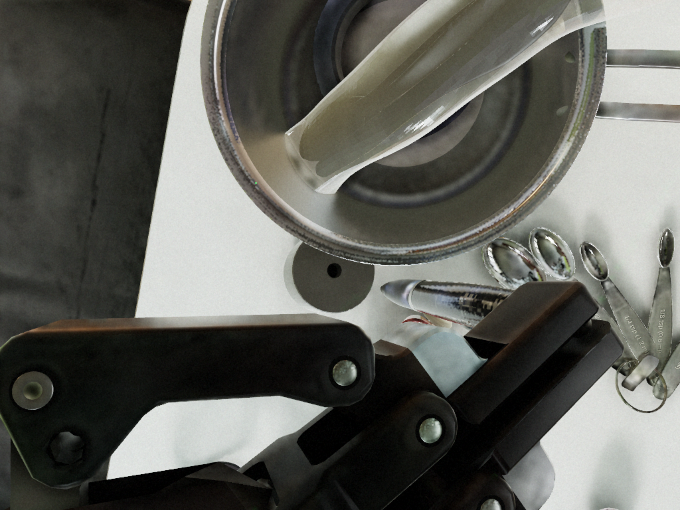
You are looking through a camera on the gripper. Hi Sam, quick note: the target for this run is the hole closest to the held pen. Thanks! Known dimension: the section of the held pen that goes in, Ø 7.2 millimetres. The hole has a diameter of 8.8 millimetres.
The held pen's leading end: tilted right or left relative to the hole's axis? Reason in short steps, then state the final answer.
Leading end at x=383, y=288
50 mm back along its center line: x=423, y=296
If it were straight, that would be at x=427, y=285
The difference has a component of 3.8 px left
At about 2.53 px/mm, that's 3.8 / 2.53 = 1.5 mm
Its tail end leans asin(1.5 / 50) = 2° that way, so its leading end points right
Answer: right
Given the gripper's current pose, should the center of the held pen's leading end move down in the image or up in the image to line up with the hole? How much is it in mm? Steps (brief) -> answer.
Leading end at x=383, y=288, hole at x=334, y=270
Gap along the axis ≈ 75.3 mm
Pushed straight in, it lands at x=342, y=291
Its miss has a component of 21.3 px down in the image
Scale that way ≈ 1.7 px/mm
Offset = 21.3 / 1.7 = 12.5 mm
Answer: up, 12.5 mm
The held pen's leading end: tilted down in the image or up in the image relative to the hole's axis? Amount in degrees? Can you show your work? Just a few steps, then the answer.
Leading end at x=383, y=288
50 mm back along its center line: x=423, y=296
If it were straight, that would be at x=427, y=285
The difference has a component of 10.5 px down in the image
At about 2.72 px/mm, that's 10.5 / 2.72 = 3.9 mm
Its tail end leans asin(3.9 / 50) = 4° that way, so its leading end points up in the image
Answer: up, 4°
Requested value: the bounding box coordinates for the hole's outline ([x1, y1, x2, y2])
[327, 263, 341, 277]
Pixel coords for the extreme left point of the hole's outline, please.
x=327, y=270
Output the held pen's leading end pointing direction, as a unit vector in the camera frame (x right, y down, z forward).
[-0.21, 0.01, 0.98]
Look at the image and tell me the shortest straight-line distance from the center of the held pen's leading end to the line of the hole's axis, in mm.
13.5 mm
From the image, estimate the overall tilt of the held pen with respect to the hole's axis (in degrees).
5°
